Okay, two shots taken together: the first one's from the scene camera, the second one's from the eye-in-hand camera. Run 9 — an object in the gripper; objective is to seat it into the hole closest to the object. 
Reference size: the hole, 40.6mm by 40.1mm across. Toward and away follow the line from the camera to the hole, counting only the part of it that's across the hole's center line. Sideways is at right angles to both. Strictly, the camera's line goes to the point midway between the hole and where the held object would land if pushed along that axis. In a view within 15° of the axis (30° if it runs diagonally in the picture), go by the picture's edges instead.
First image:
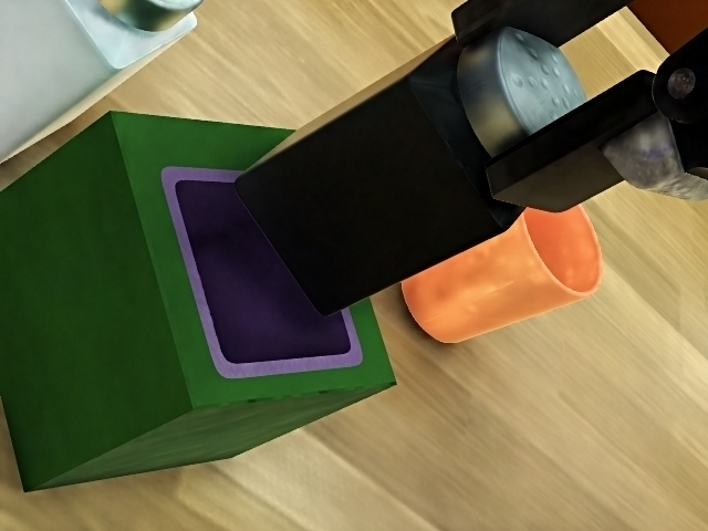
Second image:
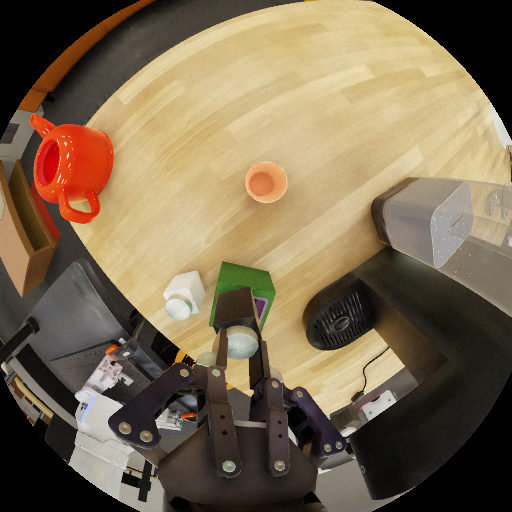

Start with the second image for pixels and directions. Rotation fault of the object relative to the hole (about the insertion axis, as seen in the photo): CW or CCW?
CCW
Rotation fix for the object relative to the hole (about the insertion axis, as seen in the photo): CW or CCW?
CW
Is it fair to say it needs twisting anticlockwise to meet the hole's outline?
No
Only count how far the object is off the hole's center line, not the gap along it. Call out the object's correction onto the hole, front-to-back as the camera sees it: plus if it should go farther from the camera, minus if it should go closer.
+15.3 mm
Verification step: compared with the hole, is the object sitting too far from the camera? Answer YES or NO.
NO
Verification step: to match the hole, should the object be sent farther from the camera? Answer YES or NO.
YES
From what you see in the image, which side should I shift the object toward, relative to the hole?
The right
